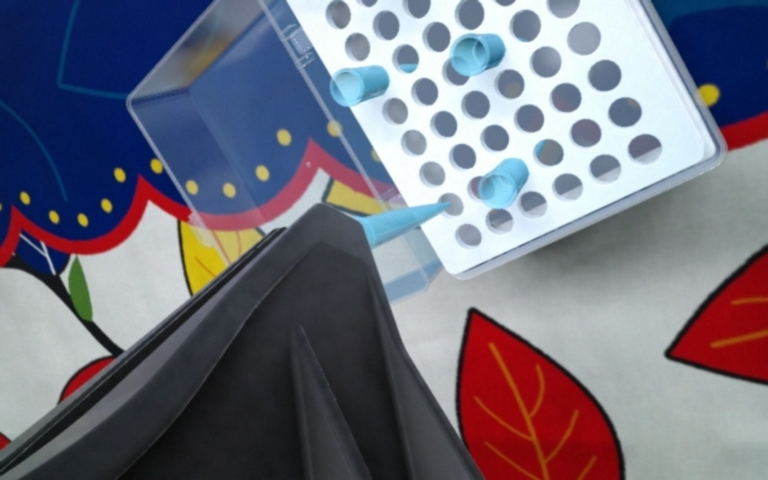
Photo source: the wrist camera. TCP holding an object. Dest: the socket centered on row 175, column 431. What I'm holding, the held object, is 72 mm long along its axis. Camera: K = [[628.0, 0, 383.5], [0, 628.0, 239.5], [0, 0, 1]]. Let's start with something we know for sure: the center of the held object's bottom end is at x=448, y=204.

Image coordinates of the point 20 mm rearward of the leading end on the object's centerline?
x=419, y=214
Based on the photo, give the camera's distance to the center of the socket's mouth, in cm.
18.3 cm
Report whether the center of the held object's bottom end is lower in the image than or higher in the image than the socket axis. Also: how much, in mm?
Lower, 6.1 mm
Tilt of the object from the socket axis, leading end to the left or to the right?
Right
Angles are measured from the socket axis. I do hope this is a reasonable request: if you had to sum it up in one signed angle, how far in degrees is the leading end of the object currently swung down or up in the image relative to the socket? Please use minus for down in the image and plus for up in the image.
-8°
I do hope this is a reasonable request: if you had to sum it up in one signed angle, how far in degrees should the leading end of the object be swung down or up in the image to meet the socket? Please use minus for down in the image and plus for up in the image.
+8°
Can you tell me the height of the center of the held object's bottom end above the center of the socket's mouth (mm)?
6.3 mm
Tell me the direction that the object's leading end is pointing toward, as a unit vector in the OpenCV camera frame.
[0.45, -0.18, 0.87]
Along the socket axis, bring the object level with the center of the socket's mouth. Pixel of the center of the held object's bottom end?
x=455, y=198
